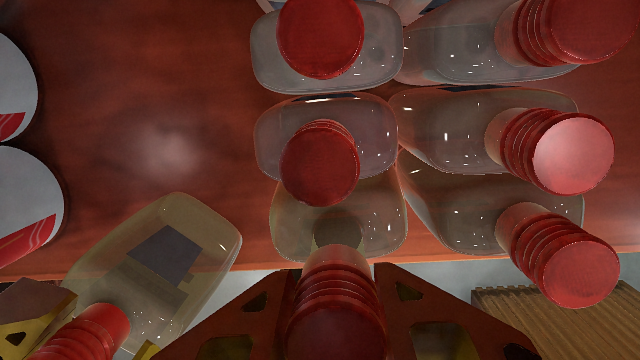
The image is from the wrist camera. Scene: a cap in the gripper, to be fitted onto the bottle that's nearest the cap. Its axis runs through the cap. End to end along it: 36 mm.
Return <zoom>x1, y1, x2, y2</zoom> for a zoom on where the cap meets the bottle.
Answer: <zoom>240, 170, 430, 360</zoom>
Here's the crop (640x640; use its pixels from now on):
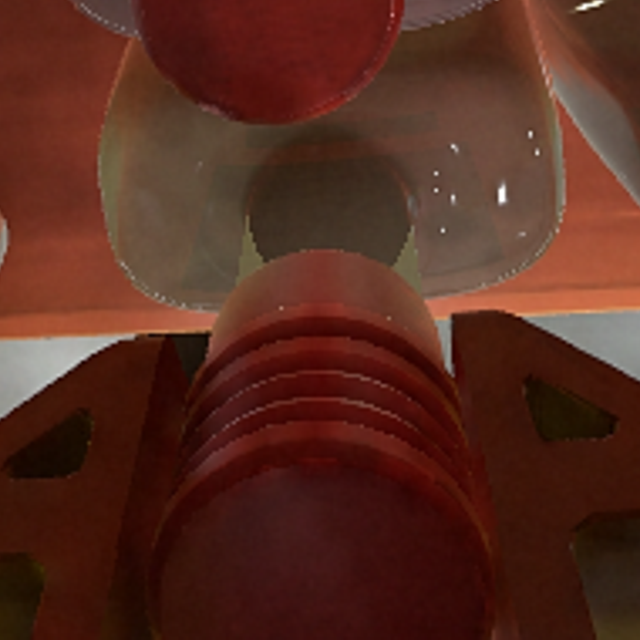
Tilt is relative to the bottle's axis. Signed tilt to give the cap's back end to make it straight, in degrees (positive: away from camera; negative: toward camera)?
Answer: +2°
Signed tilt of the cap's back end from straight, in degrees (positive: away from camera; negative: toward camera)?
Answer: -2°
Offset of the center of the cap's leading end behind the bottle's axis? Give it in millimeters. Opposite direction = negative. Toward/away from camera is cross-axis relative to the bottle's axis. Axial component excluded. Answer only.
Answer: -0.2
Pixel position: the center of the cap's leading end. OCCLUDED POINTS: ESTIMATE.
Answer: (325,356)
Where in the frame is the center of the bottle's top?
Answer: (327,339)
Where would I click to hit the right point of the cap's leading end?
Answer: (441,359)
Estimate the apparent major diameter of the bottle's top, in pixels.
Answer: 201
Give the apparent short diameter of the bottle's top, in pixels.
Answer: 183
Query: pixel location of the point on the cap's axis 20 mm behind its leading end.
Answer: (322,473)
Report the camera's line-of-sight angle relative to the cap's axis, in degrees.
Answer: 25
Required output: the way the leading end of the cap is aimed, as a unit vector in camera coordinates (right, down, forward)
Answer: [0.05, -0.20, 0.98]
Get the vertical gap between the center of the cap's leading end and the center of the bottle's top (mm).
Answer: 3.6
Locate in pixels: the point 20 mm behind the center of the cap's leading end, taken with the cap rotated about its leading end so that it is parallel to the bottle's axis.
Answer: (322,482)
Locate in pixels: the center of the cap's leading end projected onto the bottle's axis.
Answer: (327,357)
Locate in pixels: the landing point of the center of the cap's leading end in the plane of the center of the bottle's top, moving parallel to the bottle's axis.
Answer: (325,337)
